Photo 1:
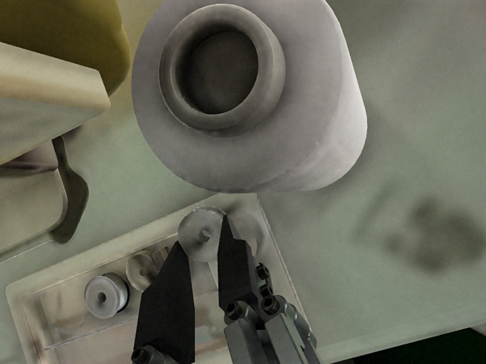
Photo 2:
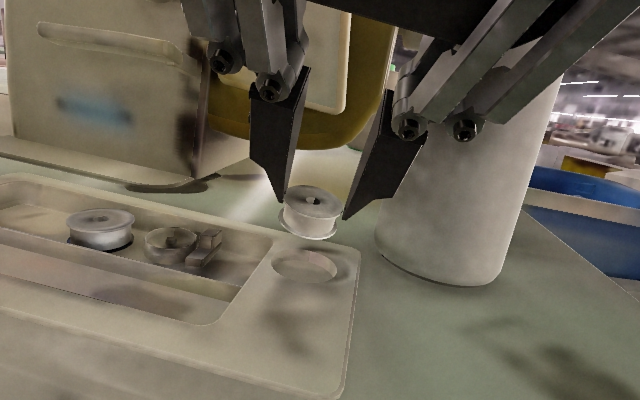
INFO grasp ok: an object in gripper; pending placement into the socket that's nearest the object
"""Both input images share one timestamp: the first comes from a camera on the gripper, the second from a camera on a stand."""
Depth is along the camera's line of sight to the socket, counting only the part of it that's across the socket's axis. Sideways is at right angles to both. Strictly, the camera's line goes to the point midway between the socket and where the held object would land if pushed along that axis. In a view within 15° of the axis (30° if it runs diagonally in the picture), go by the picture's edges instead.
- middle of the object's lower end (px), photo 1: (208, 230)
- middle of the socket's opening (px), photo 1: (231, 245)
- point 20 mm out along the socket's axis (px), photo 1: (217, 252)
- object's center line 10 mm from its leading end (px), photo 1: (203, 236)
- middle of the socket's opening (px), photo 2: (303, 264)
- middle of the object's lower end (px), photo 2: (307, 221)
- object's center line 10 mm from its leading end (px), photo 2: (313, 201)
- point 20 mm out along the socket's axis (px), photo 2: (311, 219)
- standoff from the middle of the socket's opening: 14.4 mm
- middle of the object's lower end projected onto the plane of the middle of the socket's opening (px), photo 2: (302, 251)
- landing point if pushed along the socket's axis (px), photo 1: (219, 227)
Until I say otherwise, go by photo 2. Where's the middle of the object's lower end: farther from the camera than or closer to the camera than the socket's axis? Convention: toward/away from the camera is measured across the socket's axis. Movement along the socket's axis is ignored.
farther
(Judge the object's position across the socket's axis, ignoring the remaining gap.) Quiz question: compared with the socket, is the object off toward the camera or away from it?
Away from it
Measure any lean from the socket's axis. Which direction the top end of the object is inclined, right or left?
It is inclined to the right.
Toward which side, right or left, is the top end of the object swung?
right
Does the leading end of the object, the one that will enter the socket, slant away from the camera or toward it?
away
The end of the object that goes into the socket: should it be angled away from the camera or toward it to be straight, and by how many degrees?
Toward the camera, 12°
